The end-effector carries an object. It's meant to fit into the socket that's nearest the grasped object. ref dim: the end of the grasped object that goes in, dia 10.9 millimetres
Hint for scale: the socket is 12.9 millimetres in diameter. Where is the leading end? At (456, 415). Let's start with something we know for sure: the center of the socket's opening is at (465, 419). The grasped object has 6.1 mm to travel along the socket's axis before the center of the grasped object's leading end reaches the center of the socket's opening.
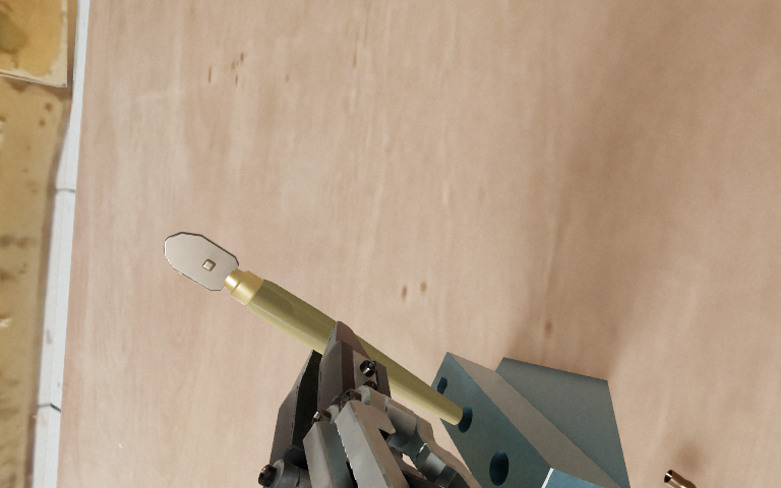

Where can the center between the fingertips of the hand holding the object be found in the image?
(332, 333)

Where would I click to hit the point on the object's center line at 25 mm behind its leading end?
(418, 392)

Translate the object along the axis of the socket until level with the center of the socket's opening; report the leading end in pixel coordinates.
(466, 420)

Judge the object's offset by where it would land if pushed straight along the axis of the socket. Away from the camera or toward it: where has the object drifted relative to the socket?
Toward it

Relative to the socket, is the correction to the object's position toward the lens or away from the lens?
Away from the lens

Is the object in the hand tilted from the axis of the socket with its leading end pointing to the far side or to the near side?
far side

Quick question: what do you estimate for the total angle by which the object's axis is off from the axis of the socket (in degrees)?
13.4
